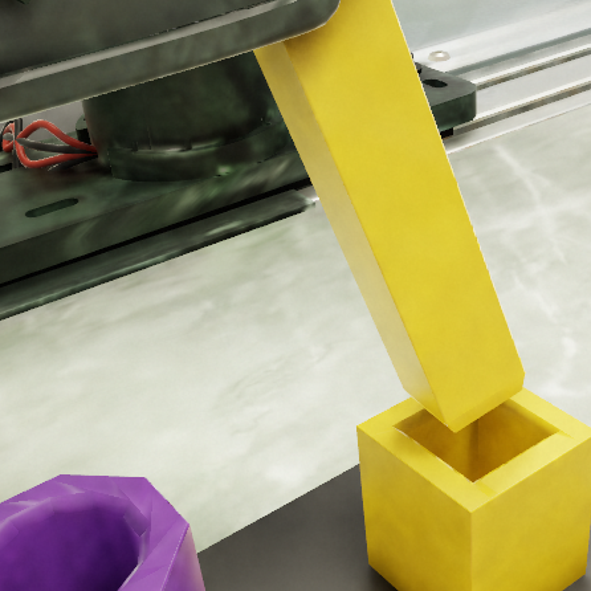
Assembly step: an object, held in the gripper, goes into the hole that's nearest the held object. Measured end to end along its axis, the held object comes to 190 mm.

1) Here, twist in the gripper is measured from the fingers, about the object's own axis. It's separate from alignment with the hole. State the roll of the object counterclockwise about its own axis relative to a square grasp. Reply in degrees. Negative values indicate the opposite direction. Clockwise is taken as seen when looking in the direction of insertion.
-5
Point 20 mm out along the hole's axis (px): (475, 315)
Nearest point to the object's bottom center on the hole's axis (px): (475, 404)
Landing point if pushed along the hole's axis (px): (469, 420)
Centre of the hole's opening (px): (475, 428)
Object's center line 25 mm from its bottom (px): (412, 255)
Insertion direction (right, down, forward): [0.06, 0.82, 0.57]
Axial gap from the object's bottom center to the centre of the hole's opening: 4.5 mm
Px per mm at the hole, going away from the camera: 4.1
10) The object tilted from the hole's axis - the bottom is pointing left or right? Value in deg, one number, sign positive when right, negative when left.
18
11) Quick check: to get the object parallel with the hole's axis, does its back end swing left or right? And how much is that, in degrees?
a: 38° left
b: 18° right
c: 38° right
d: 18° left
b
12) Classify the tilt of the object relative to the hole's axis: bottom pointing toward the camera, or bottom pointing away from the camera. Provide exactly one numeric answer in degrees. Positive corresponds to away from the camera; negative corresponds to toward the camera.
-1
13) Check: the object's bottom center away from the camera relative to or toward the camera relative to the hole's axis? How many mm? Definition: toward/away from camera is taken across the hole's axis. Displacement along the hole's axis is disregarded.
1.8 mm away
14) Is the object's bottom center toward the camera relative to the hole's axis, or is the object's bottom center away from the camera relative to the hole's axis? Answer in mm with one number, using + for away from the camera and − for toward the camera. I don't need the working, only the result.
1.8
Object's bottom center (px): (469, 397)
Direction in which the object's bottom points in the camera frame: [0.36, 0.79, 0.50]
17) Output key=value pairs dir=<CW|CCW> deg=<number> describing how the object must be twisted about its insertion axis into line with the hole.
dir=CCW deg=11
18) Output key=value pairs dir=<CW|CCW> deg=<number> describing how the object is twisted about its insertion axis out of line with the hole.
dir=CW deg=11
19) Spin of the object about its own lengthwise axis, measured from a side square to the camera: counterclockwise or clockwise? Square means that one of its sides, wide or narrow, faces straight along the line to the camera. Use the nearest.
Counterclockwise
